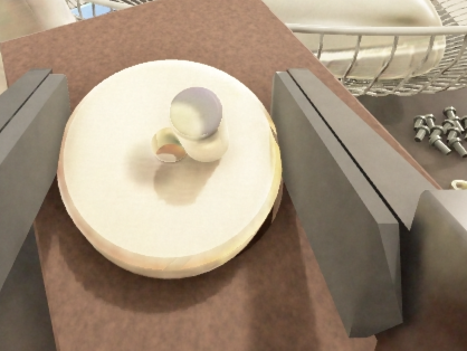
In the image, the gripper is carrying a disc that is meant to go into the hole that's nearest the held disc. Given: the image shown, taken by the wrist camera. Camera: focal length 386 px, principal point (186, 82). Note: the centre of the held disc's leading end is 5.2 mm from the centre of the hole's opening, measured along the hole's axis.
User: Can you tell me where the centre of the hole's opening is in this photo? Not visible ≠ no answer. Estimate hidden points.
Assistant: (187, 168)

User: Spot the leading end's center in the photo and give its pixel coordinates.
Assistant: (171, 170)

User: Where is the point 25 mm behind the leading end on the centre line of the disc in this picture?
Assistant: (168, 107)

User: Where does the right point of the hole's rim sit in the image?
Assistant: (281, 163)

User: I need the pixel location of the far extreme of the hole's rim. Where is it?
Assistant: (183, 95)

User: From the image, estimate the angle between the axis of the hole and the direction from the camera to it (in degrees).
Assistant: 29°

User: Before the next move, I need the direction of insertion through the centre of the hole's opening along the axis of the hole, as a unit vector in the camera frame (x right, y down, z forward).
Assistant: [0.01, 0.66, 0.75]

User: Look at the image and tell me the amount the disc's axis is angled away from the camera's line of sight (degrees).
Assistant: 22°

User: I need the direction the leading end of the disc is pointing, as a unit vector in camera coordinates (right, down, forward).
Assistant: [-0.02, 0.57, 0.82]

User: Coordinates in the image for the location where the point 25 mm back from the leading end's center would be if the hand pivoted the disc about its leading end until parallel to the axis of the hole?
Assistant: (165, 92)

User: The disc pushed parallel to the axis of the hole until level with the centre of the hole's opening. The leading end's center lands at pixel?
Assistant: (172, 181)

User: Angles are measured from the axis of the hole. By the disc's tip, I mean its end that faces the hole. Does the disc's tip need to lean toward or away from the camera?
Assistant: It needs to lean toward the camera.

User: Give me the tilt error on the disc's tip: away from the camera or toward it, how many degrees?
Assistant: Away from the camera, 7°

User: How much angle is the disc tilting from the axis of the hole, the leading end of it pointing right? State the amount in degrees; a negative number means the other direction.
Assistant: -1

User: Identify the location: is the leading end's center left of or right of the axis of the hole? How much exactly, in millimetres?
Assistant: Left, 3.5 mm

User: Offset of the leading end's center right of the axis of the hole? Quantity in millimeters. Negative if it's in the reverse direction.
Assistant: -3.5

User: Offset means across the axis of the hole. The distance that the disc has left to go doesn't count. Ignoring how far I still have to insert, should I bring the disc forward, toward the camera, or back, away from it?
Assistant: I should bring it back.

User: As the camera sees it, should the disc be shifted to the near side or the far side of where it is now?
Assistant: the far side
